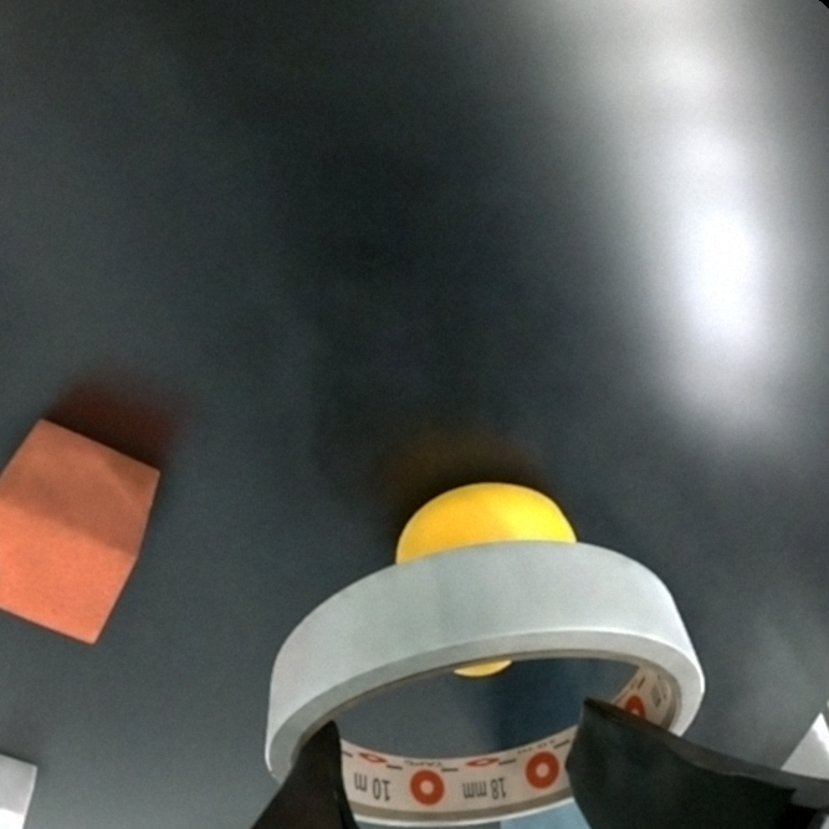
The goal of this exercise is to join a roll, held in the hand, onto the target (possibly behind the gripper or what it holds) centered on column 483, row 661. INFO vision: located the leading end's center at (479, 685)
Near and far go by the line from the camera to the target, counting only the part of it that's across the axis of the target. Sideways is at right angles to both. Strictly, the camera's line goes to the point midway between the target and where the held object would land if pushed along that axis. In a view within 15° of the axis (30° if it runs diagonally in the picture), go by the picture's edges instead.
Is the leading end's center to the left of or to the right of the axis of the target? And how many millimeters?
left, 2 mm
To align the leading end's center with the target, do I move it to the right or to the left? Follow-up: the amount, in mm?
right, 2 mm
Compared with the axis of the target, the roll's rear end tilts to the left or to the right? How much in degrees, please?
left, 2.6°
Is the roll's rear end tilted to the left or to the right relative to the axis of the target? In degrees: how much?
left, 2.6°
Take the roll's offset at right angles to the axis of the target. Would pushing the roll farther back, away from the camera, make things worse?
No
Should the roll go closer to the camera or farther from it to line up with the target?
Farther
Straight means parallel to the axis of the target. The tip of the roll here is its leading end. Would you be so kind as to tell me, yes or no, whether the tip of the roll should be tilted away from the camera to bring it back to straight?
Yes
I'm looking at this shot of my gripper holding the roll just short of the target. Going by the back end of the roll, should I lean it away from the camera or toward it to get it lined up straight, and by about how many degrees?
Toward the camera, 3.3°
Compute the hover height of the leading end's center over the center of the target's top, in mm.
8 mm
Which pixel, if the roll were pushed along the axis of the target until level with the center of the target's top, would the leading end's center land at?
(472, 657)
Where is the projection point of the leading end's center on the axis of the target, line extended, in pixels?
(490, 689)
